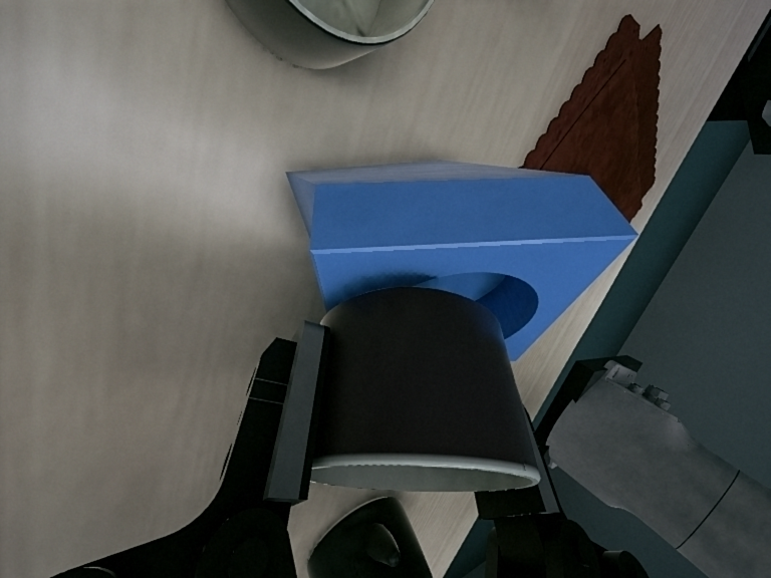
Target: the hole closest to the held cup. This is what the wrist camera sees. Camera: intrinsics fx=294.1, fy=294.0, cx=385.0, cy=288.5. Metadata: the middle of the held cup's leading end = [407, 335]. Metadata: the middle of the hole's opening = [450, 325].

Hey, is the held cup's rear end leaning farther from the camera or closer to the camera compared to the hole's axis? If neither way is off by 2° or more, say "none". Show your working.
If it were straight, the held cup would be seen about 64° from end-on
It's seen about 61° from end-on
Its rear end leans 64 - 61 = 3° closer to the camera, so its leading end points farther from the camera
=> Closer
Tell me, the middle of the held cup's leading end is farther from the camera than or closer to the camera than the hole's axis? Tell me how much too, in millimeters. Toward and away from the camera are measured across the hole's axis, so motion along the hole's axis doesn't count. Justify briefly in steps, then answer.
Leading end at [407, 335], hole at [450, 325]
Gap along the axis ≈ 7.3 mm
Pushed straight in, it lands at [405, 316]
Its miss has a component of 16.4 px closer to the camera
Scale that way ≈ 1.35 px/mm
Offset = 16.4 / 1.35 = 12.1 mm
=> Closer, 12.1 mm
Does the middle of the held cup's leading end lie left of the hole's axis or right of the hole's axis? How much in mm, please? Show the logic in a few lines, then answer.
Leading end at [407, 335], hole at [450, 325]
Gap along the axis ≈ 7.3 mm
Pushed straight in, it lands at [405, 316]
Its miss has a component of 43.2 px left
Scale that way ≈ 2.83 px/mm
Offset = 43.2 / 2.83 = 15.3 mm
=> Left, 15.3 mm
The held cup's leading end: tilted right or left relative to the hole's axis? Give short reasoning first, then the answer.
Leading end at [407, 335]
30 mm back along its center line: [409, 435]
If it were straight, that would be at [422, 436]
The difference has a component of 12.2 px left
At about 3.71 px/mm, that's 12.2 / 3.71 = 3.3 mm
Its rear end leans asin(3.3 / 30) = 6° that way, so its leading end points right
=> Right
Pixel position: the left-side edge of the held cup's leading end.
[328, 341]
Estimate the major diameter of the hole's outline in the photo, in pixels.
173 px
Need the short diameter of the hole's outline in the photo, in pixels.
80 px
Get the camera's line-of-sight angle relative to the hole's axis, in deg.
63°
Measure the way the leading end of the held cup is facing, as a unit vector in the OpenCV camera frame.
[0.03, -0.79, 0.61]
